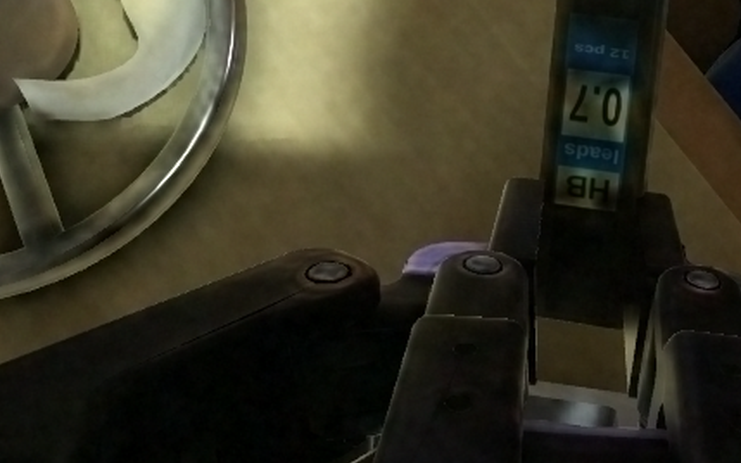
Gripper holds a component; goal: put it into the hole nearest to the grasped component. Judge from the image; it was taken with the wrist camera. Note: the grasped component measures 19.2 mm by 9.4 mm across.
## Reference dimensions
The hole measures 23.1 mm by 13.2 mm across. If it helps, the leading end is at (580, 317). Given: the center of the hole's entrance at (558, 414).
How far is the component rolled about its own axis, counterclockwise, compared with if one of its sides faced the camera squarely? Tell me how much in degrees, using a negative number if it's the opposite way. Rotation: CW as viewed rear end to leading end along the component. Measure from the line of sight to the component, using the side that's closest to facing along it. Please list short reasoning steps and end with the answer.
Across its leading end, its midline runs from (530, 309) to (629, 324)
Square to the camera, that would run from (529, 312) to (630, 321)
So it's rolled about 10° clockwise
So: -10

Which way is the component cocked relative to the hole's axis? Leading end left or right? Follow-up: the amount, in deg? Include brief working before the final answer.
Leading end at (580, 317)
50 mm back along its center line: (607, 54)
If it were straight, that would be at (630, 57)
The difference has a component of 22.9 px left
At about 5.5 px/mm, that's 22.9 / 5.5 = 4.2 mm
Its rear end leans asin(4.2 / 50) = 5° that way, so its leading end points right
So: right, 5°

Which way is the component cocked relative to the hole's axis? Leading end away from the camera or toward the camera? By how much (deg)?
away, 2°

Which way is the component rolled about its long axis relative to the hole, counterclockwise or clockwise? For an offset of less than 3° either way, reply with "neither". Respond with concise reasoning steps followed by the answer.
Across its leading end, its midline runs from (530, 309) to (629, 324)
Matched to the hole, that would run from (529, 313) to (630, 320)
So it's rolled about 13° clockwise
So: clockwise

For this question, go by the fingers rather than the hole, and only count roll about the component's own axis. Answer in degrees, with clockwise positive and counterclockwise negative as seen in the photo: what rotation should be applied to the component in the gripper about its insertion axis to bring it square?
-12°

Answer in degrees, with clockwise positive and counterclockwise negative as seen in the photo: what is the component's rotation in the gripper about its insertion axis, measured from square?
+12°
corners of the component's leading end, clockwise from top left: (537, 301), (633, 316), (625, 333), (524, 317)
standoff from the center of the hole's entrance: 19.6 mm
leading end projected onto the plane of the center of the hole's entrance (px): (561, 414)
